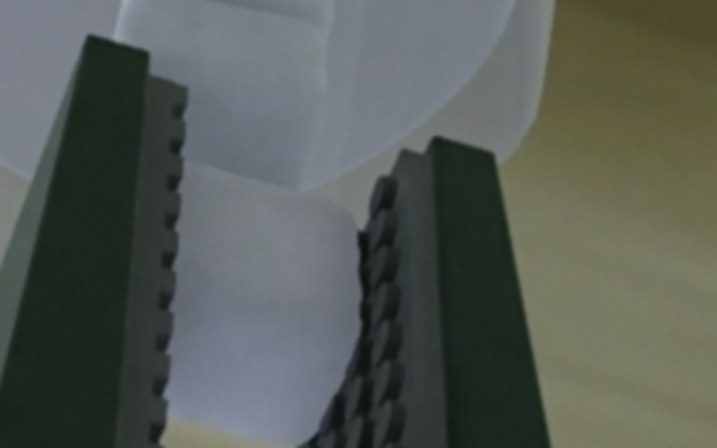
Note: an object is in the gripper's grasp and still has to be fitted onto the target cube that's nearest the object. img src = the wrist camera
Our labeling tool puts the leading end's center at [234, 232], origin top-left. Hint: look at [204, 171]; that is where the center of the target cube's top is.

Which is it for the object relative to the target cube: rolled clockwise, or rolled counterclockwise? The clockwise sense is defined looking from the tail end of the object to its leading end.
Clockwise

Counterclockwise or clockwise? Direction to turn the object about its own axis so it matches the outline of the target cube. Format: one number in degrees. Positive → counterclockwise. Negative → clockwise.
5

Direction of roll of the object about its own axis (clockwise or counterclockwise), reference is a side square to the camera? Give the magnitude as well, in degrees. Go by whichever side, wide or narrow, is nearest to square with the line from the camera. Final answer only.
Clockwise, 17°

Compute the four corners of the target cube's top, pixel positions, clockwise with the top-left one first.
[129, 70], [325, 110], [277, 268], [88, 230]

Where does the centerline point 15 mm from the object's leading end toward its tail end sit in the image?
[230, 363]

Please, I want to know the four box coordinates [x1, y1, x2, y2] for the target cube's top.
[88, 70, 325, 268]

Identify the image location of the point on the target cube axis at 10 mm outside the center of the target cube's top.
[201, 250]

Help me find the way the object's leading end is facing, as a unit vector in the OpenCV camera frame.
[0.07, -0.57, 0.82]

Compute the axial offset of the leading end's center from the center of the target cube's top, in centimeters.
0.8 cm
